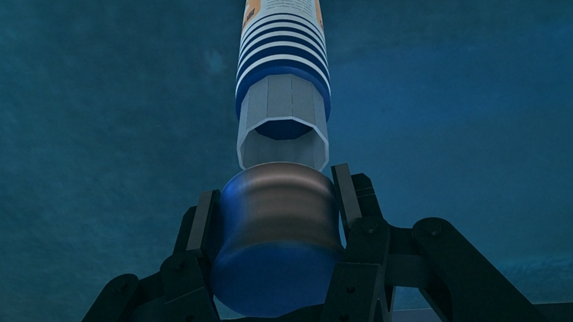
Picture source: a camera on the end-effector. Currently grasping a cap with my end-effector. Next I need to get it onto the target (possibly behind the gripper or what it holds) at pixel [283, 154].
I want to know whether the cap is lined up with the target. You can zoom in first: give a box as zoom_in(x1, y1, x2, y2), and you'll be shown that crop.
zoom_in(170, 60, 420, 310)
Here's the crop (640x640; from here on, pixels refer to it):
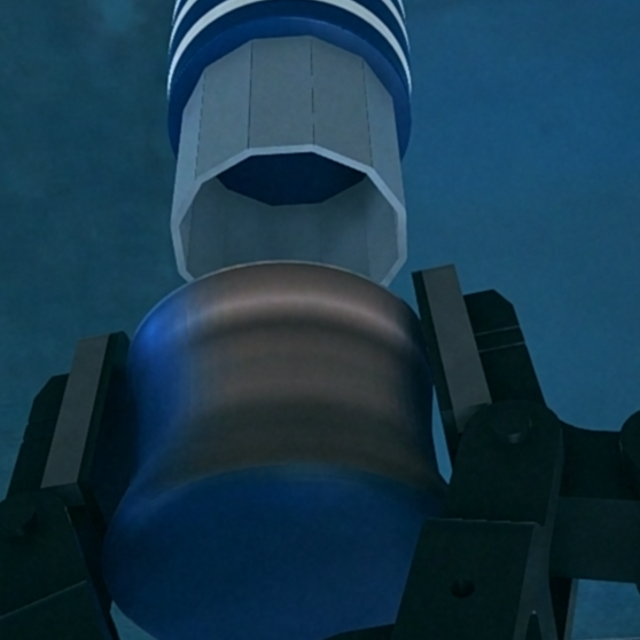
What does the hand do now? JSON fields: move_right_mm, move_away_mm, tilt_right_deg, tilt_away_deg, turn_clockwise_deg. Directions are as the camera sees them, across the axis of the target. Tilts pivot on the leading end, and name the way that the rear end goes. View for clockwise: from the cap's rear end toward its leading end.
{"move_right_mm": 1.7, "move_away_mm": -3.1, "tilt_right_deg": -2, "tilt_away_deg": -4, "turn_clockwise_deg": 0}
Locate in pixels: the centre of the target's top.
(290, 241)
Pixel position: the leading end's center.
(279, 369)
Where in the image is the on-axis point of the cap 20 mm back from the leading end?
(284, 474)
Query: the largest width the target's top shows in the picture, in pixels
237
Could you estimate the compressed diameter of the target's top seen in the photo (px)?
183
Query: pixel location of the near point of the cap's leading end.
(279, 259)
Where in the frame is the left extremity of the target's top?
(170, 241)
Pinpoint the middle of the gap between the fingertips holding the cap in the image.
(279, 363)
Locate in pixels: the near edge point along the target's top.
(290, 142)
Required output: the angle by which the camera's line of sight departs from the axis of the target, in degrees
39
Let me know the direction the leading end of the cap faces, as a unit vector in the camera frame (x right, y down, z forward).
[-0.04, -0.69, 0.72]
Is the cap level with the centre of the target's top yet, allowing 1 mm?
no
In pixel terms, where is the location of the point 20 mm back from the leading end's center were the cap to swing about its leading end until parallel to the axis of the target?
(279, 468)
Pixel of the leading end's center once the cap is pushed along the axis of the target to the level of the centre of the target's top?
(280, 255)
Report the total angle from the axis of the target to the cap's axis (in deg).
4
